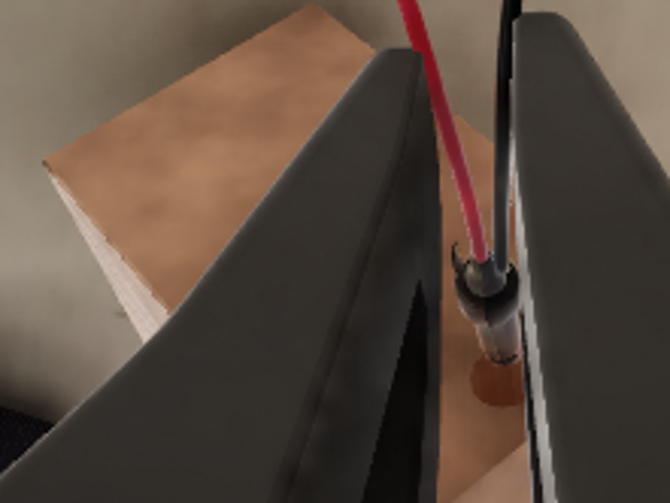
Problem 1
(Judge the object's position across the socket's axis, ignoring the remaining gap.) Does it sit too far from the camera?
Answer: Yes.

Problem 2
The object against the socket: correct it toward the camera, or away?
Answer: toward the camera

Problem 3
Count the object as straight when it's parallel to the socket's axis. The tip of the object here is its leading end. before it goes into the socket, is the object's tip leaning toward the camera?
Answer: no

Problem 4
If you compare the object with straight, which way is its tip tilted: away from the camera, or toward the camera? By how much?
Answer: Away from the camera, 10 degrees
